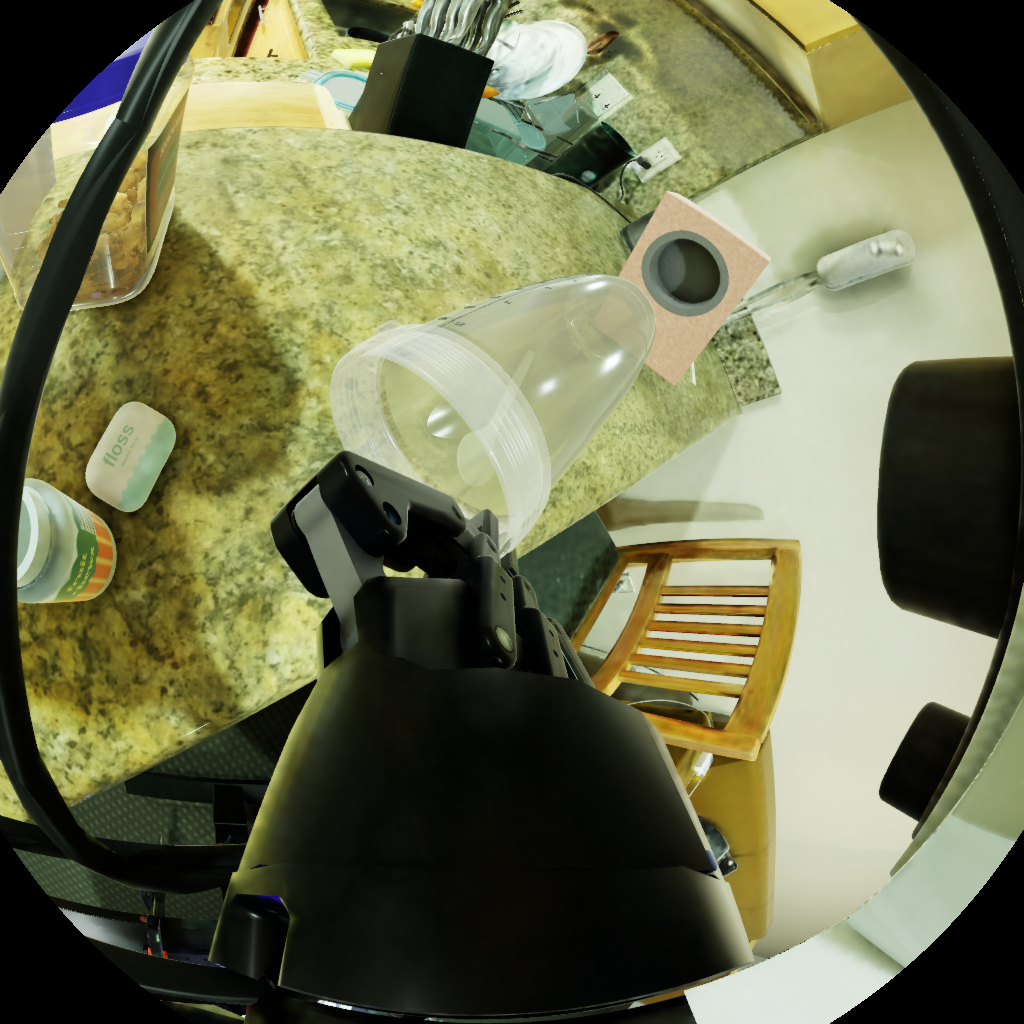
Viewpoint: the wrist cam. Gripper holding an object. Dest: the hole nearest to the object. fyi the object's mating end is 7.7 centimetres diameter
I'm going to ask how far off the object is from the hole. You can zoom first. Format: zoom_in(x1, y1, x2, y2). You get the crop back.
zoom_in(310, 60, 850, 600)
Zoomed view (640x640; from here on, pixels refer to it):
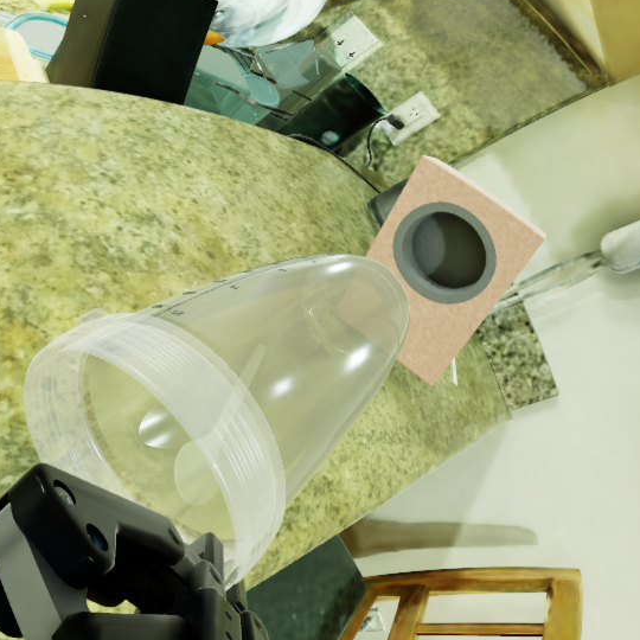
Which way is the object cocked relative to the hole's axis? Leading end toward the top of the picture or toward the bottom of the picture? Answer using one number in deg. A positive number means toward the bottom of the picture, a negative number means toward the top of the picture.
-2
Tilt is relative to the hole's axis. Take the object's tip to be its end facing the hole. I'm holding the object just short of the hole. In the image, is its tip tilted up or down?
Up
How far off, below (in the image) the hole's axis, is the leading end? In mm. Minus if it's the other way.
8
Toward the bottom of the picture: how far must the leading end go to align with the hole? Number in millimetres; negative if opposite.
-8
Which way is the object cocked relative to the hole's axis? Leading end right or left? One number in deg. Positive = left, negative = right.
-1
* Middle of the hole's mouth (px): x=443, y=253
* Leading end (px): x=358, y=307
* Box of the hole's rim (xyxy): [402, 211, 485, 294]
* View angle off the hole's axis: 15 degrees
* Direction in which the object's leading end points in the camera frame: [0.58, -0.61, 0.54]
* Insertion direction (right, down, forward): [0.56, -0.60, 0.58]
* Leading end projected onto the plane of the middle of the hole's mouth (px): x=435, y=260
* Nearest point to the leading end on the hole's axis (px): x=369, y=296
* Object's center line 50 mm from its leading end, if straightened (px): x=322, y=330
